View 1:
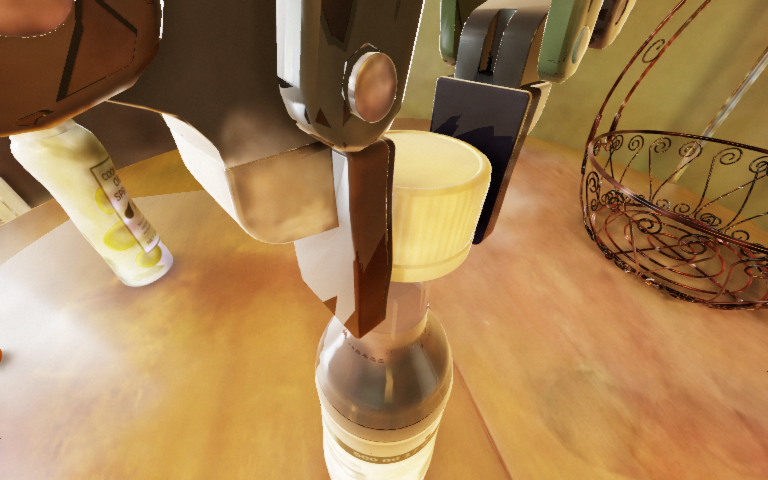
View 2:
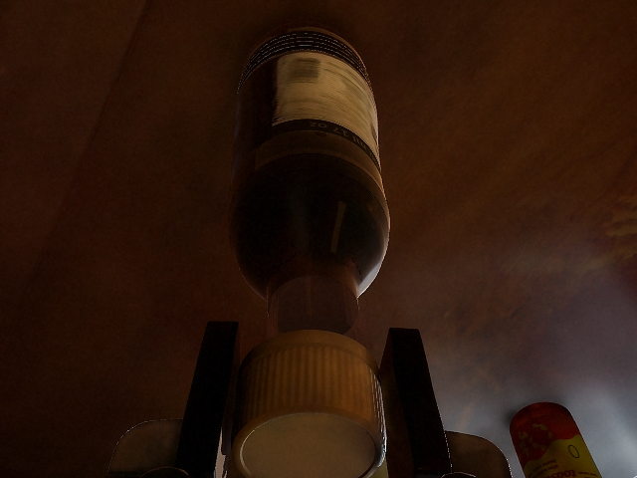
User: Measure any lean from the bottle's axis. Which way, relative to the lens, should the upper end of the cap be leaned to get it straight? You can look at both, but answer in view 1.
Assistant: Toward the lens

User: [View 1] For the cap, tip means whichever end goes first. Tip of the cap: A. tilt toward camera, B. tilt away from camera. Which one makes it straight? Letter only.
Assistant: B

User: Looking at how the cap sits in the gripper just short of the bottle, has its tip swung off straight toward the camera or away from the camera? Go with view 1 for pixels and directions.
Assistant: Its tip has swung 2° toward the camera.

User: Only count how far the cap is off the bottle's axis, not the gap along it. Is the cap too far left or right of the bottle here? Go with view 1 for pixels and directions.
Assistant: right

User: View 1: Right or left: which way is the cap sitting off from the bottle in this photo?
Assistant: right

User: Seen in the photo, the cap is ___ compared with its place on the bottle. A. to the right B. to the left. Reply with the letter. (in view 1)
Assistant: A
